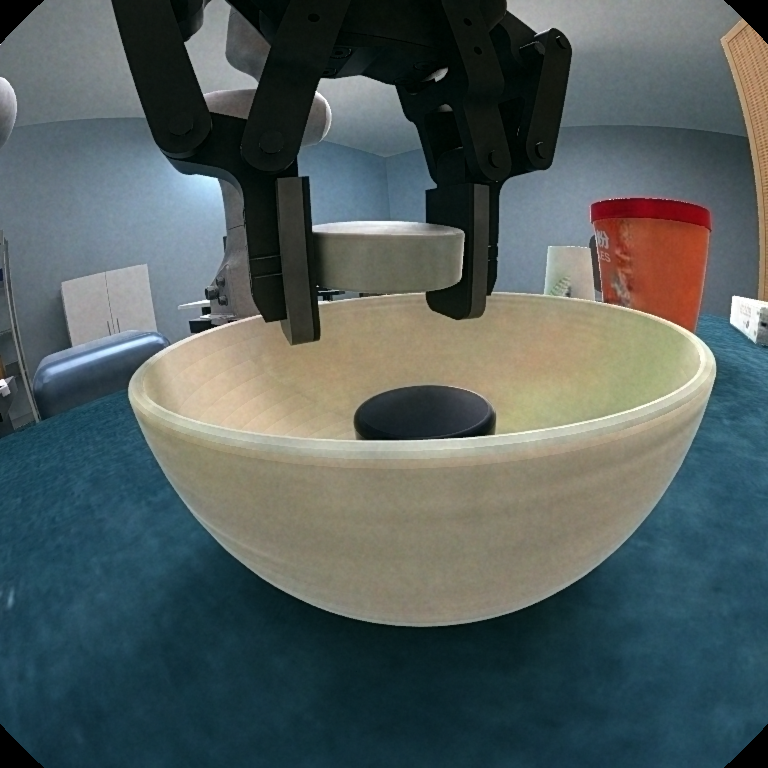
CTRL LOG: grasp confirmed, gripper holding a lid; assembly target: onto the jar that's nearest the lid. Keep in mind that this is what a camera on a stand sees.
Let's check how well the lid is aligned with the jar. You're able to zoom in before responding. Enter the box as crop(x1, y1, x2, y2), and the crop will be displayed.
crop(250, 220, 560, 530)
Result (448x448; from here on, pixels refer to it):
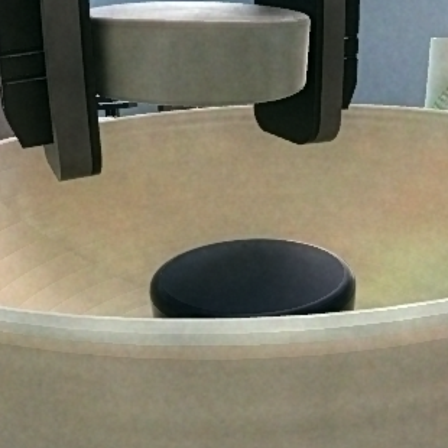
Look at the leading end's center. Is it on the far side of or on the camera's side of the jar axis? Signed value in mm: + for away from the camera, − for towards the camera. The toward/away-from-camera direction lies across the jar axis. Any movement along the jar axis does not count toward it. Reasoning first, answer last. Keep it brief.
Leading end at (191, 77), jar at (251, 269)
Gap along the axis ≈ 31.3 mm
Pushed straight on, it lands at (204, 242)
Its miss has a component of 29.6 px away from the camera
Scale that way ≈ 2.05 px/mm
Offset = 29.6 / 2.05 = 14.4 mm
=> 14.4
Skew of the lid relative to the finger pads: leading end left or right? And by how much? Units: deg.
0°
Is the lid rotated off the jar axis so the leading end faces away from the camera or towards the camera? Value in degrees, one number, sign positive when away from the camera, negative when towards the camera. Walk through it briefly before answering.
If it were straight, the lid would be seen about 89° from end-on
It's seen about 78° from end-on
Its rear end leans 89 - 78 = 11° towards the camera, so its leading end points away from the camera
=> 11
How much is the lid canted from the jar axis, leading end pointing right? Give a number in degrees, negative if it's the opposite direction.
-5
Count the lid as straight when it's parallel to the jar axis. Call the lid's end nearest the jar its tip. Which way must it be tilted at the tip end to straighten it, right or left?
right
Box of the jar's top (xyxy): [151, 235, 353, 319]
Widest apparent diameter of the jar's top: 202 px
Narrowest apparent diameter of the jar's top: 82 px
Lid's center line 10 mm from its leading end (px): (192, 22)
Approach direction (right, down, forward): [0.08, 0.94, 0.33]
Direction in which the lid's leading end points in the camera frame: [-0.01, 0.86, 0.50]
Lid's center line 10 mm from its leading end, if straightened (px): (187, 22)
